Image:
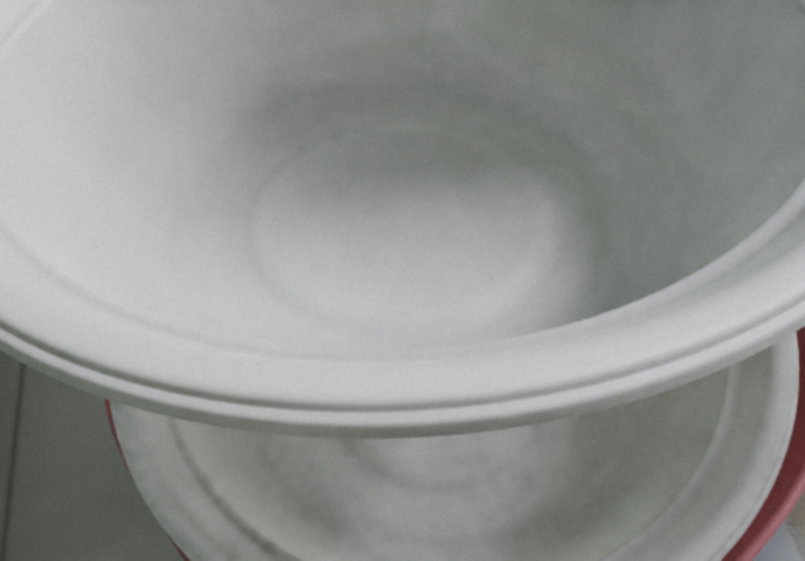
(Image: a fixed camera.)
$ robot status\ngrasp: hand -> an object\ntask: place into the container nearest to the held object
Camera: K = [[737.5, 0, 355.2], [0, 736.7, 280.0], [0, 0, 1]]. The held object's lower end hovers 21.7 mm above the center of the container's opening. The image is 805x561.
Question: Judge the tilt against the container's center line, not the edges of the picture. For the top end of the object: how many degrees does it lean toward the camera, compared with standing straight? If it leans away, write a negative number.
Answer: -8°
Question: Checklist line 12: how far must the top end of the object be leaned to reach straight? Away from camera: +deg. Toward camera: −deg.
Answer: -8°
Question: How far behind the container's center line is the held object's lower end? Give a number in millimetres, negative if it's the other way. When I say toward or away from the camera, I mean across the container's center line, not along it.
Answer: 1.8
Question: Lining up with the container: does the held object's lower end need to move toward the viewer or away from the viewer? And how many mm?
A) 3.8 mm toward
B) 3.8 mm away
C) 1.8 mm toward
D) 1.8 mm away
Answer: C
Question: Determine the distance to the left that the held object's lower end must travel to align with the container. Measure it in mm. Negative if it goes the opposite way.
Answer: -5.8
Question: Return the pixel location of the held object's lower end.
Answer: (402, 217)
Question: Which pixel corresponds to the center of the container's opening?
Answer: (434, 289)
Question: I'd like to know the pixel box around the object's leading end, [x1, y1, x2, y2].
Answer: [188, 93, 625, 399]
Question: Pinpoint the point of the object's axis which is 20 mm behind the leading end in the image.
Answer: (396, 127)
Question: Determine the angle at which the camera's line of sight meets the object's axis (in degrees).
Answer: 47
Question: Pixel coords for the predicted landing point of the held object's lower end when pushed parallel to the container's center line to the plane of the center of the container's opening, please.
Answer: (406, 283)
